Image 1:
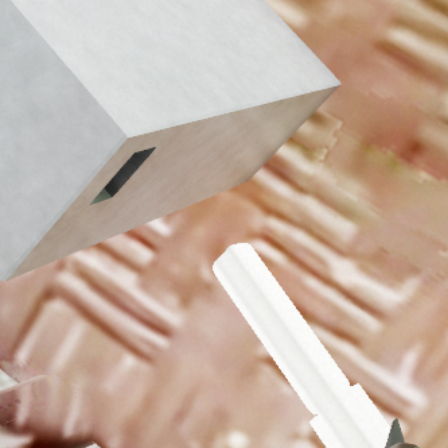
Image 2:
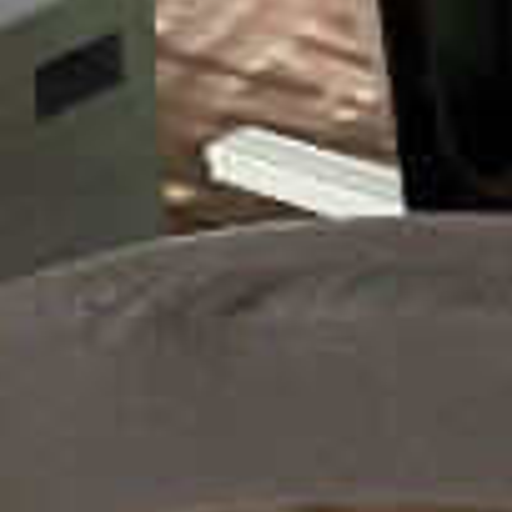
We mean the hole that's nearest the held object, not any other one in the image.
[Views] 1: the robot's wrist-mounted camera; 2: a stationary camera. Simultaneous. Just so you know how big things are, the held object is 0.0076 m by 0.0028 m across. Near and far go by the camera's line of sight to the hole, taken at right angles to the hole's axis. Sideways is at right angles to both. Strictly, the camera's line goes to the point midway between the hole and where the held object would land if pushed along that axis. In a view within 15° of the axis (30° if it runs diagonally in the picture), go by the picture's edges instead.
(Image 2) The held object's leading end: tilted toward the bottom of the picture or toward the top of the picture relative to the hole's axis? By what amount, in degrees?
down, 9°
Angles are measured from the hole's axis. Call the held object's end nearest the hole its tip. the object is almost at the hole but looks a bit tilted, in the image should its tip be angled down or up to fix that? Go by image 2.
its tip should be angled up.
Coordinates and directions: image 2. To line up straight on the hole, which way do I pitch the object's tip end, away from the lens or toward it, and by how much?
Toward the lens, 8°
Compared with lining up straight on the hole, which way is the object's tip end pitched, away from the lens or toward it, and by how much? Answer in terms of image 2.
Away from the lens, 8°
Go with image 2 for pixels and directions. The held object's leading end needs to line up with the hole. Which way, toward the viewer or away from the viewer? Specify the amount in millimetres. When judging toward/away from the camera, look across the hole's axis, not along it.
toward, 3.9 mm
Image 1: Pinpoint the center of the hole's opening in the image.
(123, 175)
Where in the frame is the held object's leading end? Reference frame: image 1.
(228, 253)
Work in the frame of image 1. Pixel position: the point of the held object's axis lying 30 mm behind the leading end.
(362, 444)
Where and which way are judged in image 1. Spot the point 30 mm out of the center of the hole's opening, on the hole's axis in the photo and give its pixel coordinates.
(265, 344)
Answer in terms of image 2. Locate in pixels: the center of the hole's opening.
(79, 74)
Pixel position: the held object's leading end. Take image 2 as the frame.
(227, 150)
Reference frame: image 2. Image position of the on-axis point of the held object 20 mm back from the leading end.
(368, 196)
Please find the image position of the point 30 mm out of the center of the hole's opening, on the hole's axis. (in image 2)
(286, 198)
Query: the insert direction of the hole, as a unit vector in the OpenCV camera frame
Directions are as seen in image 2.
[-0.60, -0.40, 0.69]
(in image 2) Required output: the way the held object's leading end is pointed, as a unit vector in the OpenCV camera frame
[-0.58, -0.22, 0.78]
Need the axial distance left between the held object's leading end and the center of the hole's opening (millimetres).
17.7 mm
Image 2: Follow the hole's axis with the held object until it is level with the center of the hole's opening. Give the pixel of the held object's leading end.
(108, 80)
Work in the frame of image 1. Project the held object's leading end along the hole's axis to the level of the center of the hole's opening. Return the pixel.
(145, 157)
